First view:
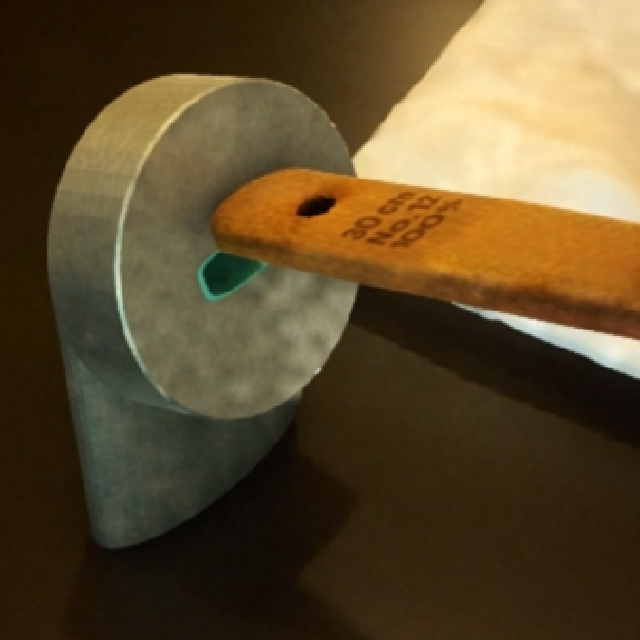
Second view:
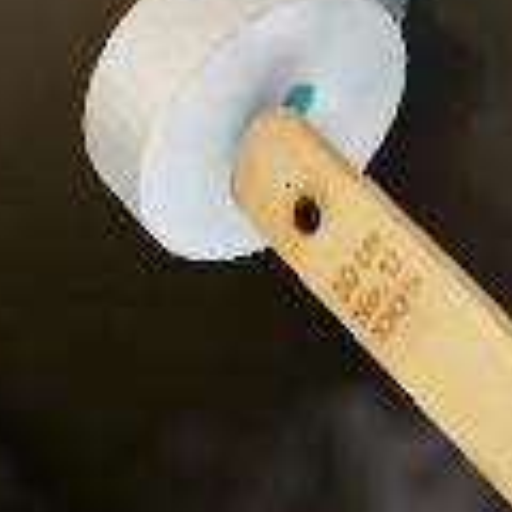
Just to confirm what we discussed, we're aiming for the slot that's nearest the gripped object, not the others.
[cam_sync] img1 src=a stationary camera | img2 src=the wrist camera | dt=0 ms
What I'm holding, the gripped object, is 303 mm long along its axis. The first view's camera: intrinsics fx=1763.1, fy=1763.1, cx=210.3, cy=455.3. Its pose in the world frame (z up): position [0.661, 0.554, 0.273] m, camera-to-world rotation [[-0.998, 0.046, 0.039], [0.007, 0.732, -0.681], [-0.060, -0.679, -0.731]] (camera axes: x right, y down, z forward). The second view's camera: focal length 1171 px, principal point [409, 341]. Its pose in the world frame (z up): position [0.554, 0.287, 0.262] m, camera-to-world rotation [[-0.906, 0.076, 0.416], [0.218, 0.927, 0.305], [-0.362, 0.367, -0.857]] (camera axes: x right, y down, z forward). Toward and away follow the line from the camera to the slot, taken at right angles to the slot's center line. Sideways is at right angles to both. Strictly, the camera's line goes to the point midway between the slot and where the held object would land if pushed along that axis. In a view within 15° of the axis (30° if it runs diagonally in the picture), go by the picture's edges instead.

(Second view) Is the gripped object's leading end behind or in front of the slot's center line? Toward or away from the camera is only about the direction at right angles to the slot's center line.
In front
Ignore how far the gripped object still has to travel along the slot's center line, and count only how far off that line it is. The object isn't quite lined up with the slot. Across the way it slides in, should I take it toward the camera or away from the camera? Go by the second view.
away
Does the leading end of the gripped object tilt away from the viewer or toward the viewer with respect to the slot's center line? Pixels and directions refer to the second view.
Toward
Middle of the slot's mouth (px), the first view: [249, 253]
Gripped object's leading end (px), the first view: [240, 208]
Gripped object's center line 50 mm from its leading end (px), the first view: [458, 244]
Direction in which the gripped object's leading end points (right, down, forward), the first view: [-0.66, -0.21, 0.72]
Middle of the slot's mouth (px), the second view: [282, 135]
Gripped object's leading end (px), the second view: [252, 143]
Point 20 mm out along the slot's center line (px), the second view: [347, 200]
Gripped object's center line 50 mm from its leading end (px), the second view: [428, 326]
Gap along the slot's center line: 2 mm
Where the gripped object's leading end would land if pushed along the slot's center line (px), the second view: [245, 136]
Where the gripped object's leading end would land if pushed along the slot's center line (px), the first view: [232, 206]
